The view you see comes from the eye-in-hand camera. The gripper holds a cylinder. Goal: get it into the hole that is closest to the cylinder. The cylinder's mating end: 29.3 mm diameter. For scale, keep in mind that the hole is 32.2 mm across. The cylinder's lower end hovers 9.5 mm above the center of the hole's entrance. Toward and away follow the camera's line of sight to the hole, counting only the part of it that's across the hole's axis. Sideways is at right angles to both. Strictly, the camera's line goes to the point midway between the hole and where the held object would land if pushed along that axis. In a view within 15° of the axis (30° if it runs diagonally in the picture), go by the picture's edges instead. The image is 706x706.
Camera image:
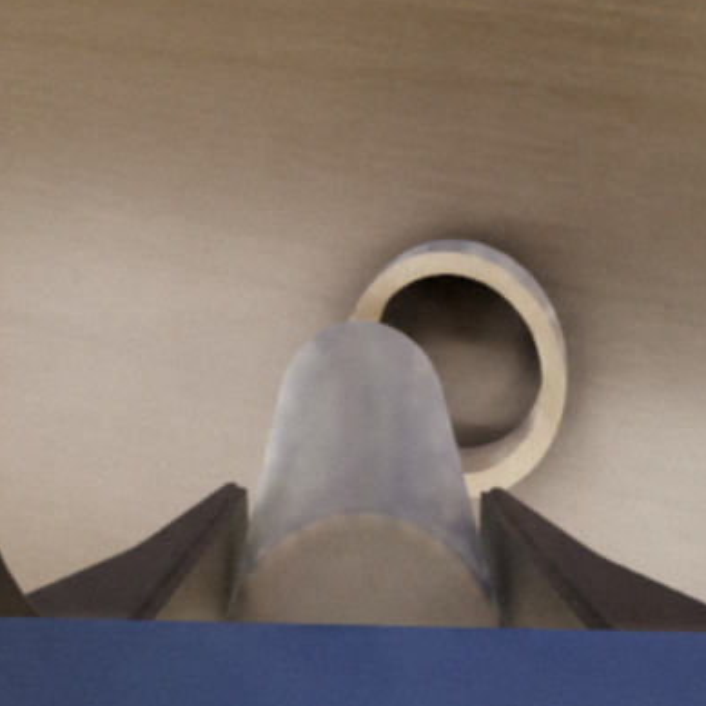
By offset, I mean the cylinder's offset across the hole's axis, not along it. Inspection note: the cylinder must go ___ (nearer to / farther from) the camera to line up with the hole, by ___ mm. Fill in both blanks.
Nearer to, 11.3 mm
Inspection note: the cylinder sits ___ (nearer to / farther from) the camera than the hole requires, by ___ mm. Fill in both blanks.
Farther from, 11.3 mm
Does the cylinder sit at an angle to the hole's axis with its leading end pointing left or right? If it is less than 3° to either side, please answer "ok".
left
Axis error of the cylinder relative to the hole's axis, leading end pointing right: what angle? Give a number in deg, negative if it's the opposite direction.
-9
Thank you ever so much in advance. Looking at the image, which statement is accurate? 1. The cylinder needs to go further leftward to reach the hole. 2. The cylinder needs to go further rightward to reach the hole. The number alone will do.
2
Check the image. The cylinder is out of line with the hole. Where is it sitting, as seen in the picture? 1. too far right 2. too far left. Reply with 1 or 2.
2
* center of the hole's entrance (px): (451, 371)
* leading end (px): (361, 410)
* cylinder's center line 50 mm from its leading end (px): (363, 526)
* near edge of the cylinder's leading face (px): (400, 330)
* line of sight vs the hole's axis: 15°
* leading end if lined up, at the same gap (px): (445, 386)
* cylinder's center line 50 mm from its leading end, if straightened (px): (296, 520)
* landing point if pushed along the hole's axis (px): (370, 395)
